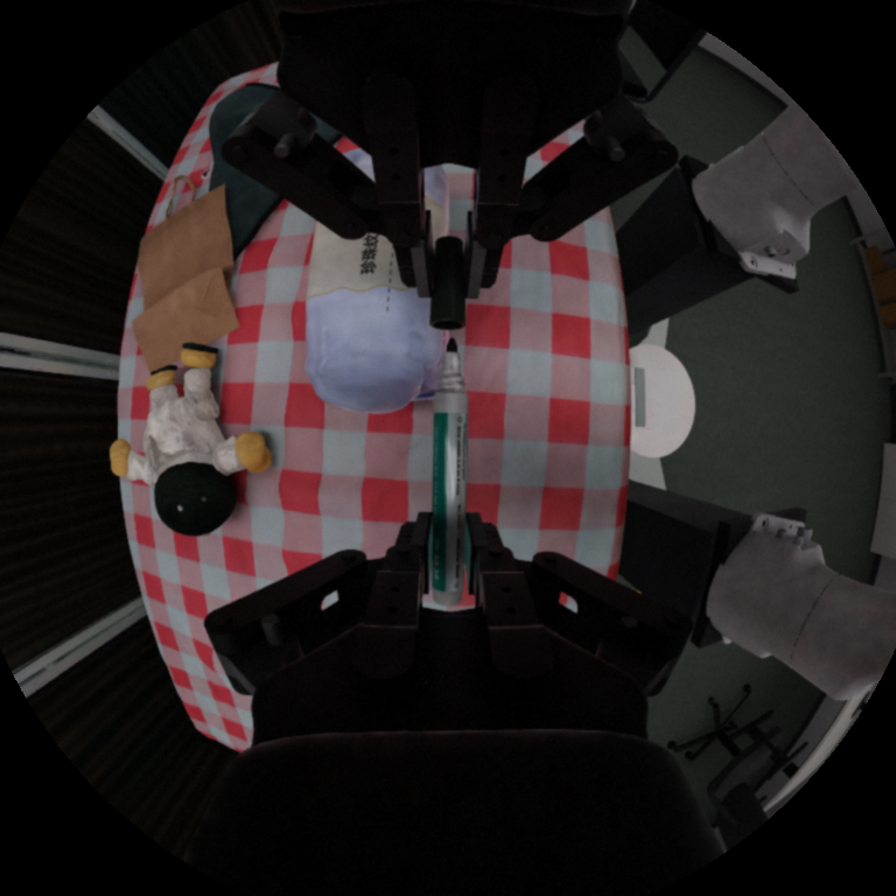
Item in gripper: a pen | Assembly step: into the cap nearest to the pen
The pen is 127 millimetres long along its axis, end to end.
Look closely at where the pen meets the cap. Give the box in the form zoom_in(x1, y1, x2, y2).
zoom_in(400, 300, 520, 420)
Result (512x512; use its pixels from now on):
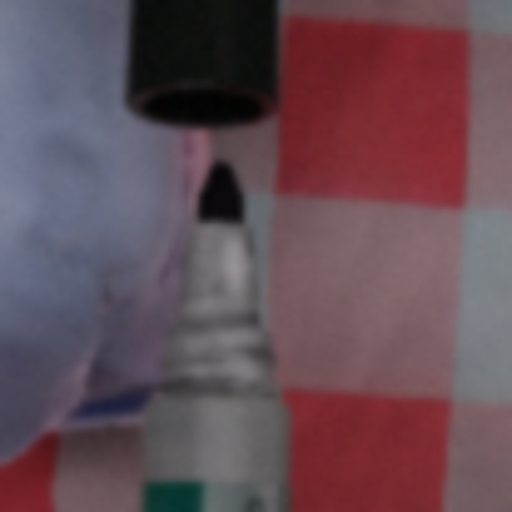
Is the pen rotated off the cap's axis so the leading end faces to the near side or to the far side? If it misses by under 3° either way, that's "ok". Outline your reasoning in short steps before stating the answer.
If it were straight, the pen would be seen about 75° from end-on
It's seen about 74° from end-on
Its tail end leans 75 - 74 = 1° to the near side, so its leading end points to the far side
Answer: ok
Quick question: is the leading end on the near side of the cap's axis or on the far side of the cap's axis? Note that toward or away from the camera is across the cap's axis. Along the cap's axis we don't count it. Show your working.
Leading end at [221, 162], cap at [203, 107]
Gap along the axis ≈ 4.0 mm
Pushed straight in, it lands at [221, 127]
Its miss has a component of 19.4 px to the far side
Scale that way ≈ 2.68 px/mm
Offset = 19.4 / 2.68 = 7.2 mm
Answer: far side
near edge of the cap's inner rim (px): [202, 89]
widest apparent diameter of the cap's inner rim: 122 px
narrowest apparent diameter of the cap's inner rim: 35 px
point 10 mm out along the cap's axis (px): [201, 199]
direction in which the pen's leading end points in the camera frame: [0.02, -1.00, -0.05]
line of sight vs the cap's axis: 73°
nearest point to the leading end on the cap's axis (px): [202, 144]
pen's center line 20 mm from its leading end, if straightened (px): [219, 341]
